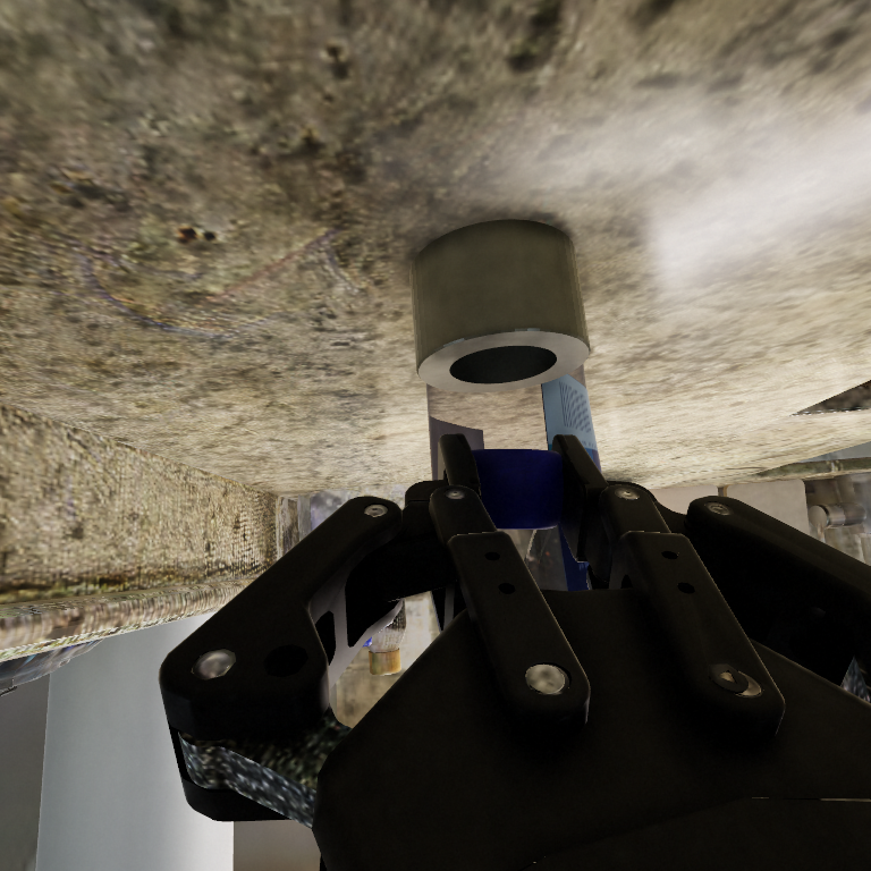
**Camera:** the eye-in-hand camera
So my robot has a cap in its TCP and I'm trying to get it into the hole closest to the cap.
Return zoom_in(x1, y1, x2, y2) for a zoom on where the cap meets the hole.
zoom_in(360, 250, 690, 580)
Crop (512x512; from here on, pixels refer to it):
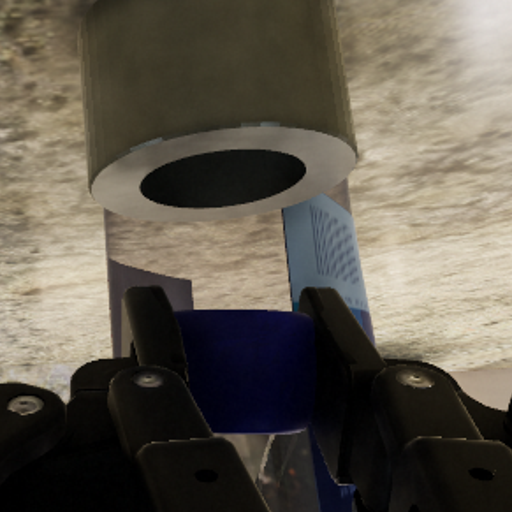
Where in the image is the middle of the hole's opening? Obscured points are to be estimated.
[221, 181]
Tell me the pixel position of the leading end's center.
[234, 313]
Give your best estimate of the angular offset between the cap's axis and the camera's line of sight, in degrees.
86
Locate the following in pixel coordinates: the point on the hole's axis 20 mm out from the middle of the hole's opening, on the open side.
[232, 281]
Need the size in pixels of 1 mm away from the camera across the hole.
1.7
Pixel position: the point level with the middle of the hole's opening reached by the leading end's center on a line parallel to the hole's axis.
[221, 193]
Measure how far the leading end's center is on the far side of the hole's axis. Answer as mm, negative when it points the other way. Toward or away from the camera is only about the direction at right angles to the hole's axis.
7
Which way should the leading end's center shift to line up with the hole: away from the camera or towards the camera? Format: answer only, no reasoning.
Towards
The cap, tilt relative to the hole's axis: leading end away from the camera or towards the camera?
Towards
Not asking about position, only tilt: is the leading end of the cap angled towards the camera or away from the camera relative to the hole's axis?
Towards
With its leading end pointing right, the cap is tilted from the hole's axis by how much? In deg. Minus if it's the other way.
7
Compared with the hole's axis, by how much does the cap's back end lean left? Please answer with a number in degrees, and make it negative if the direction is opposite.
7
